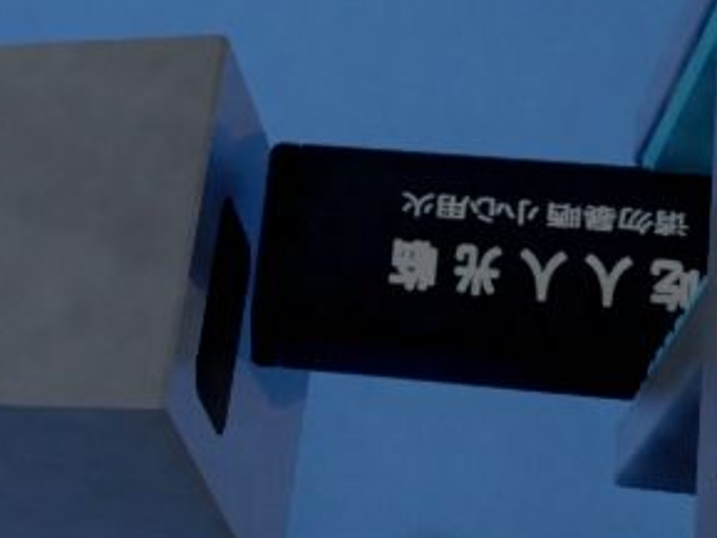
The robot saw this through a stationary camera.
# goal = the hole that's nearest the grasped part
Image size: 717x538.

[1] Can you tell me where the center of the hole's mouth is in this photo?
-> (224, 315)

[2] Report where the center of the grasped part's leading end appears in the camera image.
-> (259, 252)

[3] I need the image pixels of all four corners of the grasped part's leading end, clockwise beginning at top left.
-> (271, 130), (271, 191), (247, 374), (246, 319)

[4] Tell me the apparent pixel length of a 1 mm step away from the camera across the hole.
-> 2.9

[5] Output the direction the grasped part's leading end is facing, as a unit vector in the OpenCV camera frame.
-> [-0.96, -0.10, 0.25]

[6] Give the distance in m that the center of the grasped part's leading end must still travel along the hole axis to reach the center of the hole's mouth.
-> 0.0028 m

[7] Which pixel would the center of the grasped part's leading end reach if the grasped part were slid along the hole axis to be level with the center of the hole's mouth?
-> (229, 253)

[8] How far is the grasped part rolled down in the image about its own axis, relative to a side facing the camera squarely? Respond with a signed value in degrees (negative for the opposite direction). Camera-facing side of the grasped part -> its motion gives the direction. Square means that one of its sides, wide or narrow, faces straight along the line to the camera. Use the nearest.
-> -30

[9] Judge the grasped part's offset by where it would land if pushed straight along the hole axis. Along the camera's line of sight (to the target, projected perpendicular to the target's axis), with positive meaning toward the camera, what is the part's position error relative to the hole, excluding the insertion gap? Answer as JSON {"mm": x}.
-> {"mm": -1.8}

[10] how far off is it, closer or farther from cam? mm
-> farther, 1.8 mm

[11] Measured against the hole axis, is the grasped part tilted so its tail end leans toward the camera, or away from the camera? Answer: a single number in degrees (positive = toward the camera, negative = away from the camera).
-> -11

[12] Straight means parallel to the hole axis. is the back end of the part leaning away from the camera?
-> yes

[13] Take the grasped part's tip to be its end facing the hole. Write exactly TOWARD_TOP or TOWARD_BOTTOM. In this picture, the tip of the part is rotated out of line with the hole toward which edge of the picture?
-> TOWARD_TOP

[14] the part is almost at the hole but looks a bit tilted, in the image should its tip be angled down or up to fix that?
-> its tip should be angled down.

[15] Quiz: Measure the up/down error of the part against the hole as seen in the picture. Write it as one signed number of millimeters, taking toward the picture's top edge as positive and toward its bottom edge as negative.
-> +5.9 mm

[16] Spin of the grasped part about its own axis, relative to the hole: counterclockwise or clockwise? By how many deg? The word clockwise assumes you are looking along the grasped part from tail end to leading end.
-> 0°
